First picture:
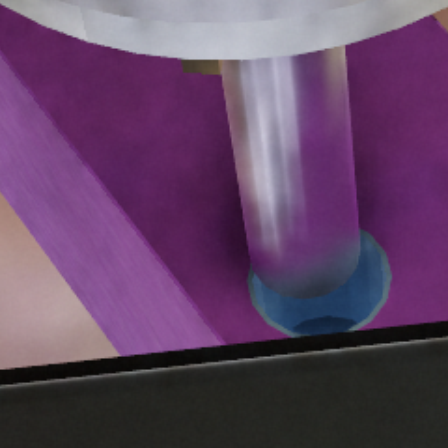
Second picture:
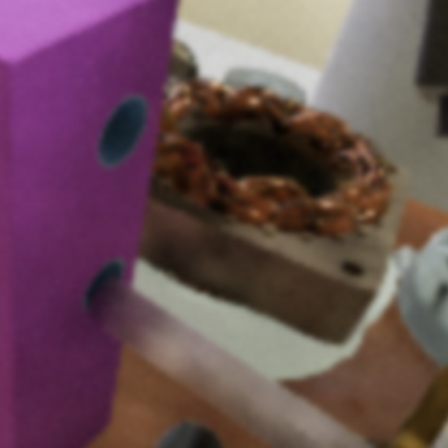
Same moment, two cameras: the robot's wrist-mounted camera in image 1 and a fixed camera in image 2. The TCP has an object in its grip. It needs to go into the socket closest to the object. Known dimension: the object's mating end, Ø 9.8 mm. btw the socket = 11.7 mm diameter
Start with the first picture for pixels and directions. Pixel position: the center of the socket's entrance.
(319, 278)
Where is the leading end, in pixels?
(304, 251)
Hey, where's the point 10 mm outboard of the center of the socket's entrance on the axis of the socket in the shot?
(312, 217)
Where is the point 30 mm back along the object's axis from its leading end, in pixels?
(281, 51)
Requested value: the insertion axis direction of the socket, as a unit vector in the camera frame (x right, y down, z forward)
[0.12, 0.54, 0.84]
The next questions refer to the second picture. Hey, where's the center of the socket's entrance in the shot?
(104, 286)
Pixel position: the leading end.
(103, 298)
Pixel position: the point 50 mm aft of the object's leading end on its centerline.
(322, 447)
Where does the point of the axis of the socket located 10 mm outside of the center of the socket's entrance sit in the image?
(143, 312)
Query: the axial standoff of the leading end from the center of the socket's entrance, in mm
0.4 mm
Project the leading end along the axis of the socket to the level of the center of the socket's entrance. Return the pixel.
(101, 297)
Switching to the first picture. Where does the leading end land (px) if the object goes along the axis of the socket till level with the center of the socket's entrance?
(305, 253)
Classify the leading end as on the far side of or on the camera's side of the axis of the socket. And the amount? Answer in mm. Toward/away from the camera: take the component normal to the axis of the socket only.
far side, 2.7 mm
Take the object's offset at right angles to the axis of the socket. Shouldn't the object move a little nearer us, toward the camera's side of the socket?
Yes
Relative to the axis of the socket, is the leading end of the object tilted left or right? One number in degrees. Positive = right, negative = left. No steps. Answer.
0
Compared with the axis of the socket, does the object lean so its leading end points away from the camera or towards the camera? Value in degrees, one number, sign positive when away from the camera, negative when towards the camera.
0
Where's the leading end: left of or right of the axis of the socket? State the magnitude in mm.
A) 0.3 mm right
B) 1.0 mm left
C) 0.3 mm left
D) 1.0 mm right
B
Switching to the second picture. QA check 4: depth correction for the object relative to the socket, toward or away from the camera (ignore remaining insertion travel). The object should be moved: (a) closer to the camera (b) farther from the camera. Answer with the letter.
a
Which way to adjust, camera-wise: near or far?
Near.
